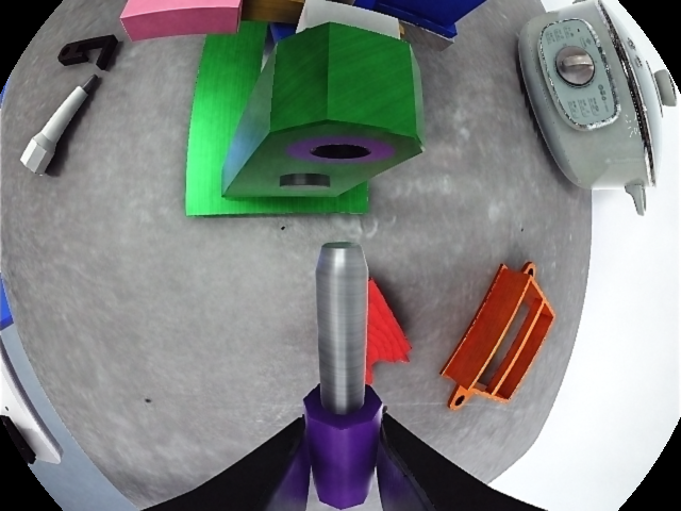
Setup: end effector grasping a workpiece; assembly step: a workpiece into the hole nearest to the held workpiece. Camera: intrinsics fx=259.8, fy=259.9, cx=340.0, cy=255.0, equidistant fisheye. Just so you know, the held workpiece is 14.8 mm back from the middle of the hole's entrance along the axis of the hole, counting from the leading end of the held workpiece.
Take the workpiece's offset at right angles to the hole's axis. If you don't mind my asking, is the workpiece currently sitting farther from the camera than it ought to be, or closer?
closer

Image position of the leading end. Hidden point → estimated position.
(341, 243)

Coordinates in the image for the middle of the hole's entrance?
(340, 151)

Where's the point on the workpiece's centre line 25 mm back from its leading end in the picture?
(342, 384)

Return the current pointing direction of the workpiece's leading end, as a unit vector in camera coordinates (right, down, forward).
[-0.01, -0.99, -0.16]

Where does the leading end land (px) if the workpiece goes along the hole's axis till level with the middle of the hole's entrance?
(340, 144)

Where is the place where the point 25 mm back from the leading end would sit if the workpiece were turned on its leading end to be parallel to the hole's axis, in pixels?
(342, 383)

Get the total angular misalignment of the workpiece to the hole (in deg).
0
